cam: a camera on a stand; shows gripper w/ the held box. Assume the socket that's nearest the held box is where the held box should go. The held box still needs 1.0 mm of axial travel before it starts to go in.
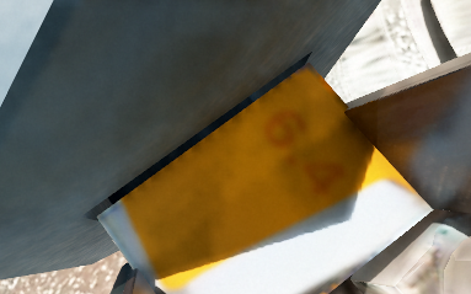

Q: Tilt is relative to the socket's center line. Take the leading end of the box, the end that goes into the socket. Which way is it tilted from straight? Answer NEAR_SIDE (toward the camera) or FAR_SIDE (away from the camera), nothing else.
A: NEAR_SIDE
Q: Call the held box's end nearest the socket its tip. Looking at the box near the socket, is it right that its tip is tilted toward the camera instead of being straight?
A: Yes
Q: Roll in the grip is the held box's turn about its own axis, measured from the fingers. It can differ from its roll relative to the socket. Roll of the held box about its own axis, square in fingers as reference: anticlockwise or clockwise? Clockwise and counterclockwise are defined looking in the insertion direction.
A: Anticlockwise
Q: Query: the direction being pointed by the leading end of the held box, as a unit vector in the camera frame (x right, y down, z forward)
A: [-0.60, -0.79, 0.11]
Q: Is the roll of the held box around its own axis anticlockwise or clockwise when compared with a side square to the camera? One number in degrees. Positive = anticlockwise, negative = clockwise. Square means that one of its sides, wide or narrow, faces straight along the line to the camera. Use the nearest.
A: -10
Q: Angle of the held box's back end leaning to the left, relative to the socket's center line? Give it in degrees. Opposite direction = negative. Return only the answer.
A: +1
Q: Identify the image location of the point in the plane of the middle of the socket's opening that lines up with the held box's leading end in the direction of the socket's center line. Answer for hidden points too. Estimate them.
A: (202, 153)
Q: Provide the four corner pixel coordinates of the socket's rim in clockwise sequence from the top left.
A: (80, 216), (312, 50), (271, 123), (128, 228)
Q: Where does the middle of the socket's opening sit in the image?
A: (202, 156)
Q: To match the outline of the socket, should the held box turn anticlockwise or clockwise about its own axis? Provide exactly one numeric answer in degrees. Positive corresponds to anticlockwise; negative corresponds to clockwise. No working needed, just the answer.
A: -2
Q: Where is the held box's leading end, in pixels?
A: (205, 156)
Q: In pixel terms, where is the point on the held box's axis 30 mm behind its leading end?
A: (287, 262)
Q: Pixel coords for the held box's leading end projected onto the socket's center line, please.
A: (205, 160)
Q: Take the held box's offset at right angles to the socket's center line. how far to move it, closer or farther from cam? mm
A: farther, 3 mm
